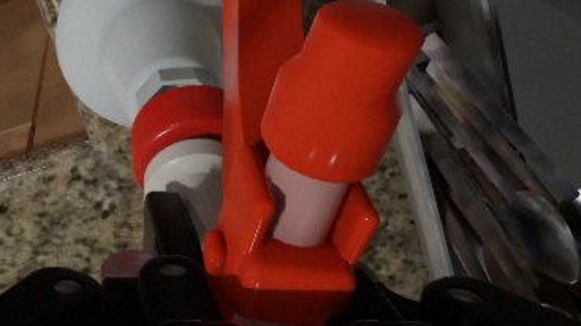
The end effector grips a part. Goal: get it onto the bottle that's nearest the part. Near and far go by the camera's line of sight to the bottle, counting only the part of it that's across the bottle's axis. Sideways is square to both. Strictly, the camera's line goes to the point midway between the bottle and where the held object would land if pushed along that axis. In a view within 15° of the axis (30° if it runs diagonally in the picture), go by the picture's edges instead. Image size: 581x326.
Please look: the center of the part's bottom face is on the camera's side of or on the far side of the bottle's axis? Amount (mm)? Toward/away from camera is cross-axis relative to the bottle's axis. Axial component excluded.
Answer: camera's side, 8 mm
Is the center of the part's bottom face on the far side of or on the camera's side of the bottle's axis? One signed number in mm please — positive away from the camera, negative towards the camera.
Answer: -8
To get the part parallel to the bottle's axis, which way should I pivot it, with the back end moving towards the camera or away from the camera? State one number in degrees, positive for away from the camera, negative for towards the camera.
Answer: -14
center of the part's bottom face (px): [191, 134]
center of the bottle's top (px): [179, 118]
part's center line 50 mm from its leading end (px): [215, 277]
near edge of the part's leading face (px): [175, 87]
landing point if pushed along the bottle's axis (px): [178, 94]
